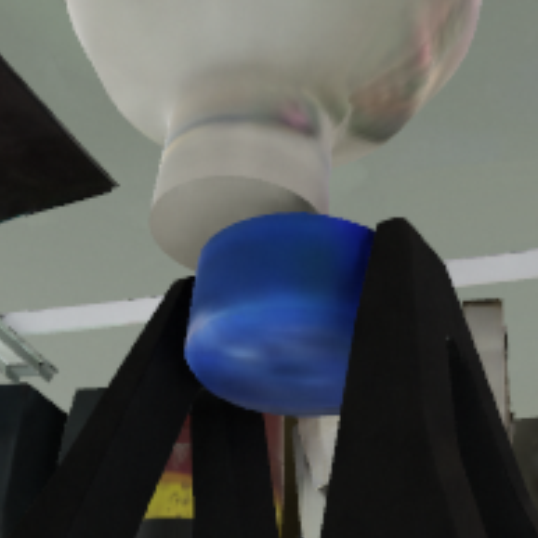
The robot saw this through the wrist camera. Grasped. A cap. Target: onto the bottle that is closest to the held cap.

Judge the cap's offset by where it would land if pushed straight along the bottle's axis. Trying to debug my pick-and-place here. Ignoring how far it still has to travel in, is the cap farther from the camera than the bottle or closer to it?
Farther
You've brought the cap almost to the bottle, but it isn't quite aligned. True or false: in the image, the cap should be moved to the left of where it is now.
True
